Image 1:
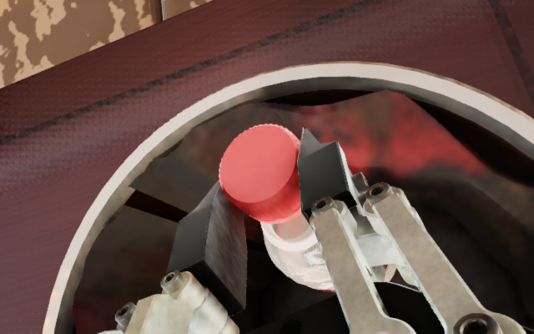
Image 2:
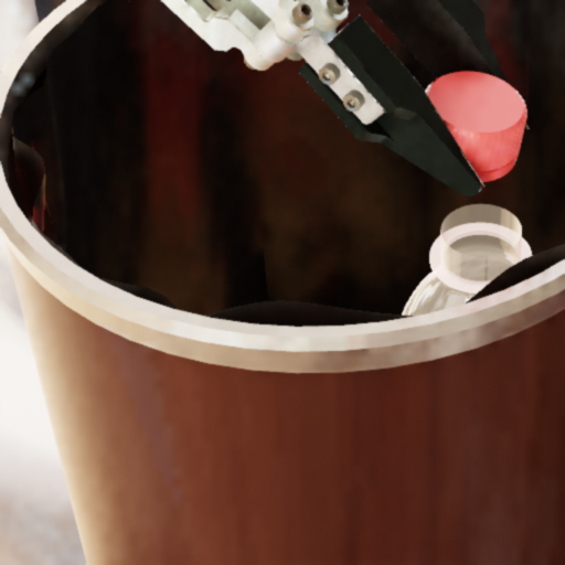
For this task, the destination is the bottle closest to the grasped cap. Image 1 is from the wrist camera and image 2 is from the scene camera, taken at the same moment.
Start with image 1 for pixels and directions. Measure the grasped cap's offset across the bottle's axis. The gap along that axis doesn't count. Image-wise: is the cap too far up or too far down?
Too far up

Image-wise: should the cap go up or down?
Down

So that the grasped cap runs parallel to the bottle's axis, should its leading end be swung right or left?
Left

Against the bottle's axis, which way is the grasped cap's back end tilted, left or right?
Left

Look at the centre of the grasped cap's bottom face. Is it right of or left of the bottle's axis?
Right

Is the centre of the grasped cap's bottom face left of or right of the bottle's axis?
Right

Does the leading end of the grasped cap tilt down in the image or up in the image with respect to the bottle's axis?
Down

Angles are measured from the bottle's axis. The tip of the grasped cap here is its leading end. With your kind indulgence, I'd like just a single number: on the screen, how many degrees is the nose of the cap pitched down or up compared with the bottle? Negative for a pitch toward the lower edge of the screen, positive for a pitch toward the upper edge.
-8°

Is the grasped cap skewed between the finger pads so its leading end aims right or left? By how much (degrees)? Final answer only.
1° left
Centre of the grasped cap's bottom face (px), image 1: (278, 182)
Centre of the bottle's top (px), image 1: (293, 214)
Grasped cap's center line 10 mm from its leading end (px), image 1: (266, 171)
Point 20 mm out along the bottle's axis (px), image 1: (279, 206)
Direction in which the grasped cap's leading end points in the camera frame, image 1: [0.42, 0.39, 0.82]
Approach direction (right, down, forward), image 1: [0.34, 0.27, 0.90]
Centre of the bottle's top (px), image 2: (480, 255)
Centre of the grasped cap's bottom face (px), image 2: (465, 147)
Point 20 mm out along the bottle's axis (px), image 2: (481, 207)
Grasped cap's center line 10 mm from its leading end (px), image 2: (471, 121)
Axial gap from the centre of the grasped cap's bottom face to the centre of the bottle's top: 49.6 mm
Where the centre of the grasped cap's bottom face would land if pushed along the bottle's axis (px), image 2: (463, 272)
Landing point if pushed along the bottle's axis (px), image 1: (313, 209)

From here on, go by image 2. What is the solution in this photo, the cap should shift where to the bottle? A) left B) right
B

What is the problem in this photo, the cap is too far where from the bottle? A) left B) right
A
